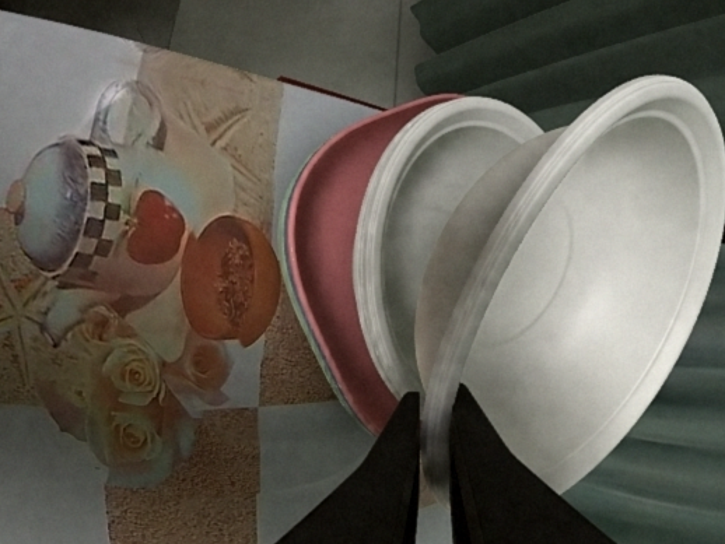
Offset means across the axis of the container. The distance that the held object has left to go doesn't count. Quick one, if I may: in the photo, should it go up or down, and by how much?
Up, 1.9 mm

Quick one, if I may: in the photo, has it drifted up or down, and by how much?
Down, 1.9 mm

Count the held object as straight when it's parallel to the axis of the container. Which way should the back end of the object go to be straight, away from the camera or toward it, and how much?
Away from the camera, 2 degrees.

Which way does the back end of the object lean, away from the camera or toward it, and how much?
Toward the camera, 2 degrees.

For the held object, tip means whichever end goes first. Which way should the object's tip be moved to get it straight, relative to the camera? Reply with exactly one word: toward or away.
toward

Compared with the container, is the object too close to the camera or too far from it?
Too close

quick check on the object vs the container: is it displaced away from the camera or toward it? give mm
toward the camera, 26.1 mm

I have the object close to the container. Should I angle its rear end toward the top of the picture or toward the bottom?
Top
